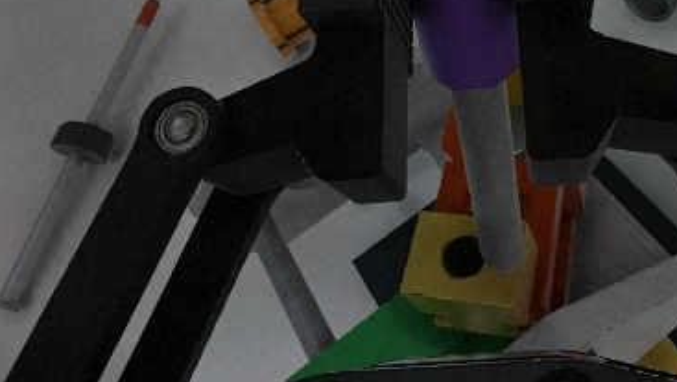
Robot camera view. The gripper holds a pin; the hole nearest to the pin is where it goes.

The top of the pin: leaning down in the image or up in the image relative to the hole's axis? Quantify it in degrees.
11° up

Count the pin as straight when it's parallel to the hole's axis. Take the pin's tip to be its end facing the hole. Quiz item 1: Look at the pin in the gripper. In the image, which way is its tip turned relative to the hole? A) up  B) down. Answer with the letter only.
B

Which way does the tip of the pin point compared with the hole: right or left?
Left

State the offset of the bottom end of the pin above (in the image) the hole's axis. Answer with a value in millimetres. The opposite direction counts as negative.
-4.4

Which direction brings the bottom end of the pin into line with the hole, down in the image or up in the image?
up
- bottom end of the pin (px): [504, 261]
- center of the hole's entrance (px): [463, 256]
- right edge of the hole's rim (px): [484, 254]
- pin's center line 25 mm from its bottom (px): [492, 181]
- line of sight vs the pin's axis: 31°
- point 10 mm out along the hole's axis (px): [450, 237]
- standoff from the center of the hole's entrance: 6.6 mm
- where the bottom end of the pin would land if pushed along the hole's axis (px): [510, 273]
